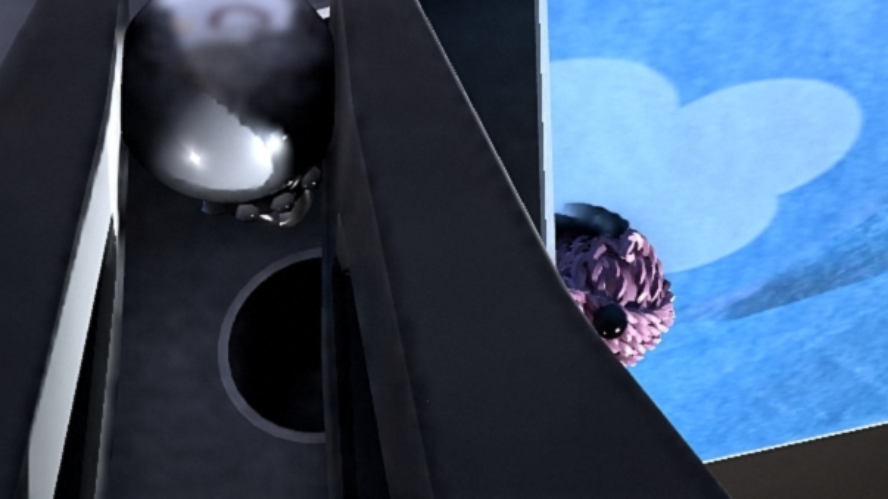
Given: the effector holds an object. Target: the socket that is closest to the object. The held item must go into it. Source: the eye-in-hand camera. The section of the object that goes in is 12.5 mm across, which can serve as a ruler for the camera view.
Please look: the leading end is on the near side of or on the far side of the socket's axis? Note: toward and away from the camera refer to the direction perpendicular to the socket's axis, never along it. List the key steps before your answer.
Leading end at (283, 223), socket at (322, 341)
Gap along the axis ≈ 22.8 mm
Pushed straight in, it lands at (335, 371)
Its miss has a component of 33.0 px to the near side
Scale that way ≈ 12.07 px/mm
Offset = 33.0 / 12.07 = 2.7 mm
=> Near side
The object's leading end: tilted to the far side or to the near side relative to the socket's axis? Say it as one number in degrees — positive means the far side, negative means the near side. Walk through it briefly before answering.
If it were straight, the object would be seen about 31° from end-on
It's seen about 32° from end-on
Its back end leans 32 - 31 = 1° to the far side, so its leading end points to the near side
=> -1
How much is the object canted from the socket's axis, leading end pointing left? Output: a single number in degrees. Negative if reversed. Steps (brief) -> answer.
Leading end at (283, 223)
20 mm back along its center line: (212, 48)
If it were straight, that would be at (221, 49)
The difference has a component of 7.9 px left
At about 17.93 px/mm, that's 7.9 / 17.93 = 0.4 mm
Its back end leans asin(0.4 / 20) = 1° that way, so its leading end points right
=> -1
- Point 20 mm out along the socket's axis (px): (275, 211)
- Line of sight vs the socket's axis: 27°
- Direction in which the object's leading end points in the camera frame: [0.14, 0.60, 0.78]
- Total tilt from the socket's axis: 2°
